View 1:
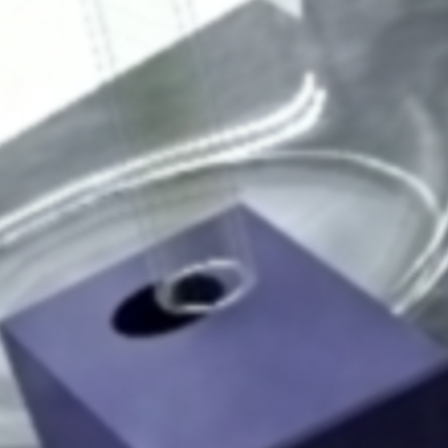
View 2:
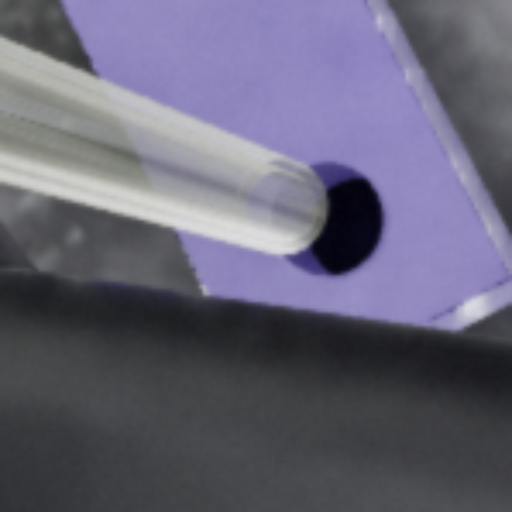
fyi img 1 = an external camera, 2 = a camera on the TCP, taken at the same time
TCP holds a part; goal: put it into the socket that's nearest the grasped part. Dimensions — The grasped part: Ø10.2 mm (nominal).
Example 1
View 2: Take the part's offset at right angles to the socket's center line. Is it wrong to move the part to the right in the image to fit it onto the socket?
No

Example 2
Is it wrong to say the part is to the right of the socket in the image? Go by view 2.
Yes

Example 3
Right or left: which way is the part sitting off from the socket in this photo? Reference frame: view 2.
left

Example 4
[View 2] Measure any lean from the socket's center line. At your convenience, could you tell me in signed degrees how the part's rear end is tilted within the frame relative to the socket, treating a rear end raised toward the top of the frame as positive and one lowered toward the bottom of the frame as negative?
+2°

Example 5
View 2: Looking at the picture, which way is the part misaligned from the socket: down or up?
Up

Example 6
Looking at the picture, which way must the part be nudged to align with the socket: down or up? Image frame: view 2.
Down

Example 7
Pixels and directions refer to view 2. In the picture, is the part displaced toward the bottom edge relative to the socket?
No

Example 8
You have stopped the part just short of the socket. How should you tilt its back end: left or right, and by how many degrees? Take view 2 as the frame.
Right, 5°

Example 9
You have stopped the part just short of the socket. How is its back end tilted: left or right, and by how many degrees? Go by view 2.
Left, 5°

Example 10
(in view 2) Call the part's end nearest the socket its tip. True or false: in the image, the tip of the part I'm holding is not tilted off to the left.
True
